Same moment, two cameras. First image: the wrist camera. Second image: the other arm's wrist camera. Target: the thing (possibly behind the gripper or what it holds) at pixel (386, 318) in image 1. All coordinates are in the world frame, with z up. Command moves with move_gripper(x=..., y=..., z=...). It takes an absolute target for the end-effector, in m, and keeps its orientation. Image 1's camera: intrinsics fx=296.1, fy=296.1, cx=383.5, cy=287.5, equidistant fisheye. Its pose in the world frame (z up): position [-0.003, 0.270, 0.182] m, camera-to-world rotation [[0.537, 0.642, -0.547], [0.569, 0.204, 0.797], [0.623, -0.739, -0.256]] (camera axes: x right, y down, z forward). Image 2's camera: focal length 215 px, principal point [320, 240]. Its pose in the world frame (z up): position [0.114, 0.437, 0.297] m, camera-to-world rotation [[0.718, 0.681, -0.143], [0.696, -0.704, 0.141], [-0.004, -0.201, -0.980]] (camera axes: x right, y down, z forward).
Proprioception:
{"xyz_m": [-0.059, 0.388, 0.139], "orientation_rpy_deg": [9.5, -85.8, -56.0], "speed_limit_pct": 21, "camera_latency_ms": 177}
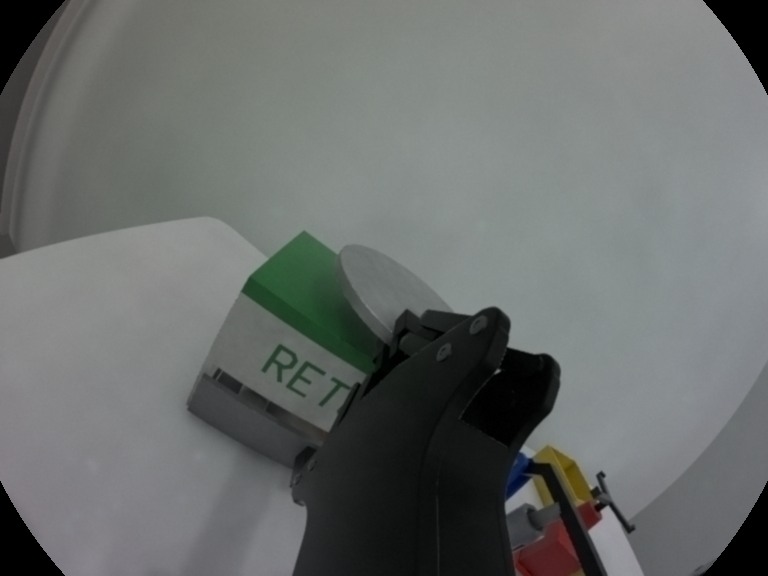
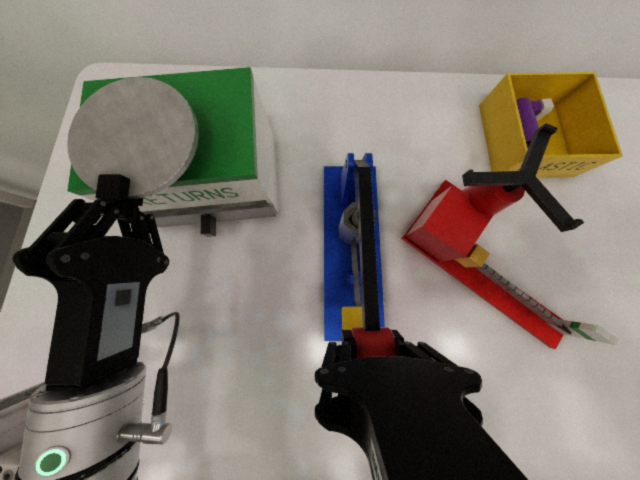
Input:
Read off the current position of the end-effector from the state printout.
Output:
[-0.059, 0.388, 0.139]
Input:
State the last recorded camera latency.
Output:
177 ms
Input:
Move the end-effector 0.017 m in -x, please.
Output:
move_gripper(x=-0.076, y=0.388, z=0.139)
